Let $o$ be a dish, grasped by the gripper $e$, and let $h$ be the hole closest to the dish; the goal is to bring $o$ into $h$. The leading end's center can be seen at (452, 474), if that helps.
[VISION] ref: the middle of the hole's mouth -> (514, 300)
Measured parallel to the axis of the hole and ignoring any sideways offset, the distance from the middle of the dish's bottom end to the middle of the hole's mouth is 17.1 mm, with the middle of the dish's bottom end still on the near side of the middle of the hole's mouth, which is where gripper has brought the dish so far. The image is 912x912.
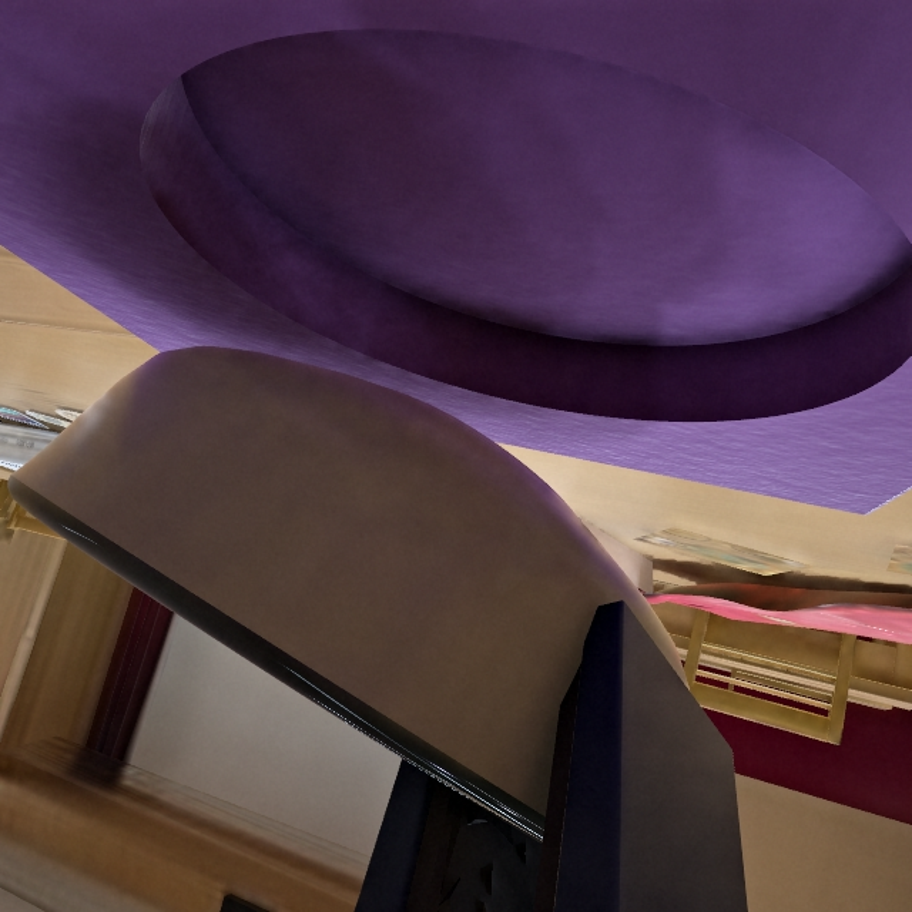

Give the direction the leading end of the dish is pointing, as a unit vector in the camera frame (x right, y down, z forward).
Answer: [0.51, -0.81, 0.29]
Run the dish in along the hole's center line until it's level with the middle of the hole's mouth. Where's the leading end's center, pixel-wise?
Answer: (480, 363)
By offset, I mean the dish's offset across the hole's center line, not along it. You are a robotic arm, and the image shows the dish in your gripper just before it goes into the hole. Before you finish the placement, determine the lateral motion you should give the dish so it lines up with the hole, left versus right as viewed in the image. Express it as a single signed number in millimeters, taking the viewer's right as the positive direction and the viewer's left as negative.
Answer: +2.3 mm
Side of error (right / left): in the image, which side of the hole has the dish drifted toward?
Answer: Left
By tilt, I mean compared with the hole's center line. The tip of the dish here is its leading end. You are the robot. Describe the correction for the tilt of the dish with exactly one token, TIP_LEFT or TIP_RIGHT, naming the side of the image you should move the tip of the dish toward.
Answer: TIP_LEFT
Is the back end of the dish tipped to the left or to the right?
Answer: left
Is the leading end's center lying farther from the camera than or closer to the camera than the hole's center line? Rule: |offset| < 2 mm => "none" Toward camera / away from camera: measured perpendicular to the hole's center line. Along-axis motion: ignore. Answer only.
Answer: Farther
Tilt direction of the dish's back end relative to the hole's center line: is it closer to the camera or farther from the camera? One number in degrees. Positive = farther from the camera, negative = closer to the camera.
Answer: -7
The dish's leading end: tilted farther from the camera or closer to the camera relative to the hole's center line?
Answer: Farther
